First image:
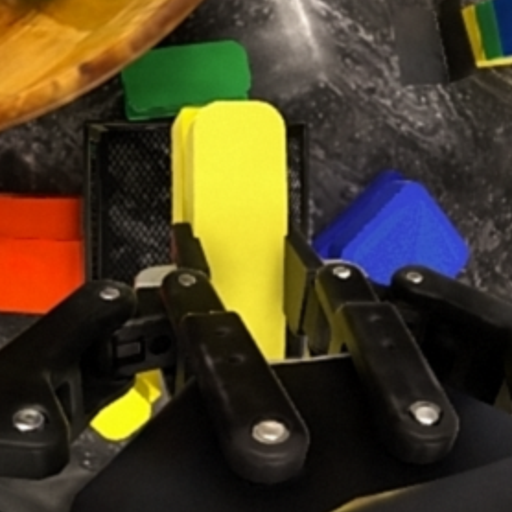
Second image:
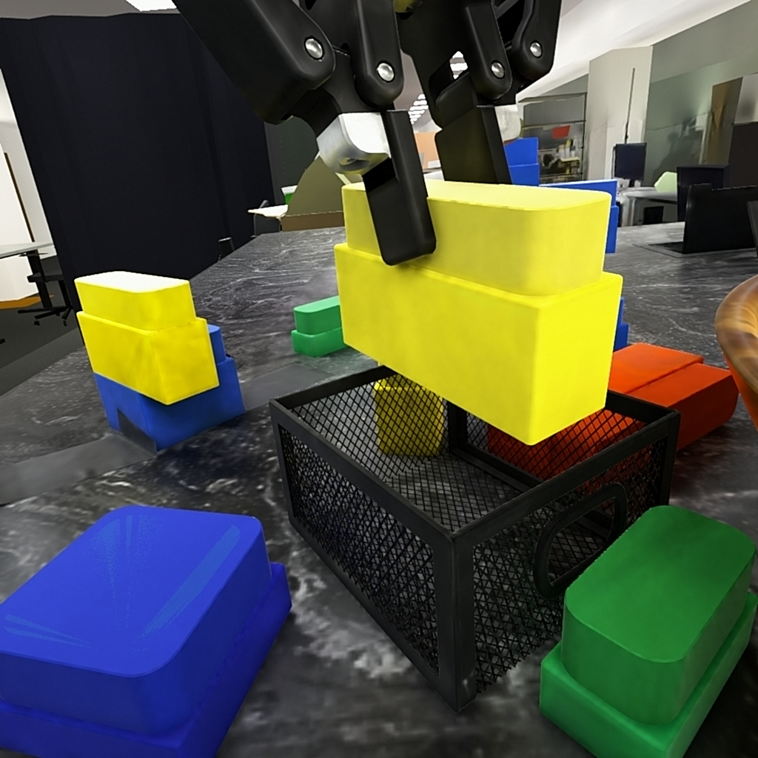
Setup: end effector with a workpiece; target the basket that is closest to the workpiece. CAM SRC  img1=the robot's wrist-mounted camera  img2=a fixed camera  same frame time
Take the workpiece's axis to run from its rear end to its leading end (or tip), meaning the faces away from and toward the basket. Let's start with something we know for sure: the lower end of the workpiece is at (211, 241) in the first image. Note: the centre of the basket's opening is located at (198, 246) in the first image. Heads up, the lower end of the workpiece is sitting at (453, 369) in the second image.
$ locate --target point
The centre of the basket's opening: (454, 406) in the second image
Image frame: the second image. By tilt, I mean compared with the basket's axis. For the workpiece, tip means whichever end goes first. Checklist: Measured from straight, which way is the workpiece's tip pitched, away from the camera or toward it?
The tip is pitched 5° away from the camera.
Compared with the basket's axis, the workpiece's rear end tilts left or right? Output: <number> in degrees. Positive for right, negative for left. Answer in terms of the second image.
1
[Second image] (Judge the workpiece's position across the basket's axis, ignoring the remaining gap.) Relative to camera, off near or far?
Near
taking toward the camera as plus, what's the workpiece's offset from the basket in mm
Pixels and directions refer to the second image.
+5.9 mm
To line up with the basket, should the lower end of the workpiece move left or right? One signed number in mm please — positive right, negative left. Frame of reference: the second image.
-0.2
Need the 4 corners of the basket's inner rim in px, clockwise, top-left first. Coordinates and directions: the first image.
(87, 123), (304, 122), (299, 355), (90, 361)
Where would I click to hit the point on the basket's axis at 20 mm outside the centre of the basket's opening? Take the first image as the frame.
(203, 254)
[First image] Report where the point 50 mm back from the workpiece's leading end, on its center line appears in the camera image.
(236, 253)
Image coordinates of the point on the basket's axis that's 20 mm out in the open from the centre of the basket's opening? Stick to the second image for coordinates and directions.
(452, 353)
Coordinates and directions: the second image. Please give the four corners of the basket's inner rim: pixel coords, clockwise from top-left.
(273, 400), (454, 343), (674, 413), (452, 535)
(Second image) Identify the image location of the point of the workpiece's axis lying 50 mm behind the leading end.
(452, 217)
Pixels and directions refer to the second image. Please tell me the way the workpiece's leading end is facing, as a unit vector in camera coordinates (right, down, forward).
[0.07, 0.89, 0.45]
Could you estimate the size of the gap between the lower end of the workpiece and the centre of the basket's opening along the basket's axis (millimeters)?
16.6 mm
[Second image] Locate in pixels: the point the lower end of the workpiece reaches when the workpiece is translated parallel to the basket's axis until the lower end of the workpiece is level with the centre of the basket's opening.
(454, 413)
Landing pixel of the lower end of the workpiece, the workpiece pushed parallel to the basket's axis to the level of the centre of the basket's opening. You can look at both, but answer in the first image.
(207, 235)
